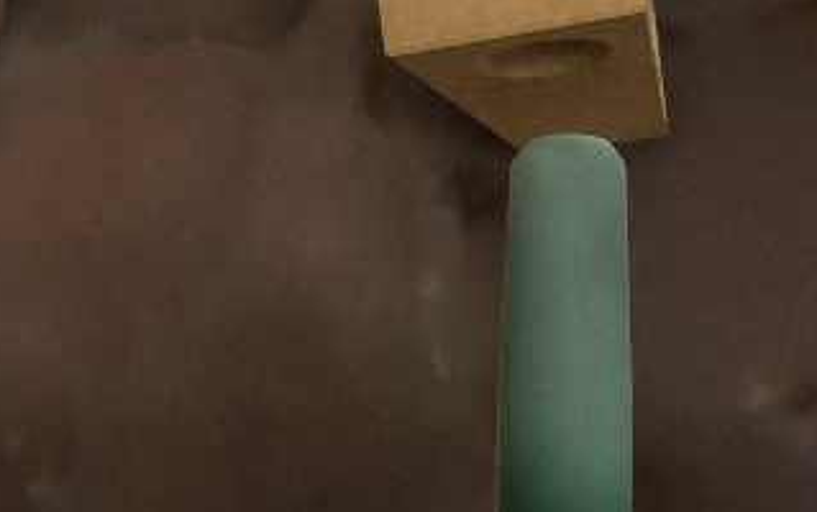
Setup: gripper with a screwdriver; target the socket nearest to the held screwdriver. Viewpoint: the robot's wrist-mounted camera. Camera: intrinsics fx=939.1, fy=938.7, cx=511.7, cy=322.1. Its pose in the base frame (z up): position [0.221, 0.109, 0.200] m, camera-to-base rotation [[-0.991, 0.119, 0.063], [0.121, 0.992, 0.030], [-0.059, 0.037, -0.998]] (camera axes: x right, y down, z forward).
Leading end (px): (568, 138)
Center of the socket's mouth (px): (542, 59)
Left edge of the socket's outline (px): (473, 69)
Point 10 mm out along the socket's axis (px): (552, 142)
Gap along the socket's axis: 0.95 cm
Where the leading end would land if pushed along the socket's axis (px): (559, 60)
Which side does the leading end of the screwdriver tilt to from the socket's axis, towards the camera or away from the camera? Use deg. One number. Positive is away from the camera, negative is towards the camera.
+8
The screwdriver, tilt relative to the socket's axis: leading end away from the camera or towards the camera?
Away
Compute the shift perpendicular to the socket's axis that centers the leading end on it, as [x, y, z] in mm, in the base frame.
[2.0, 0.0, 1.6]
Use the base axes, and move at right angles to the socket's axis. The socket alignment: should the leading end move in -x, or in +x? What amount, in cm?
+x, 0.20 cm
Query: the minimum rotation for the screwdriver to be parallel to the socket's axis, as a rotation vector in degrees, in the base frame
[-7, 0, 8]
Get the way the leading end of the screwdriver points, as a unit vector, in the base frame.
[-0.14, -0.98, -0.13]
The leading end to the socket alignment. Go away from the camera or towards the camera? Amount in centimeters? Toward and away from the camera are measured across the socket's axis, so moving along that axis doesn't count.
Towards, 0.16 cm
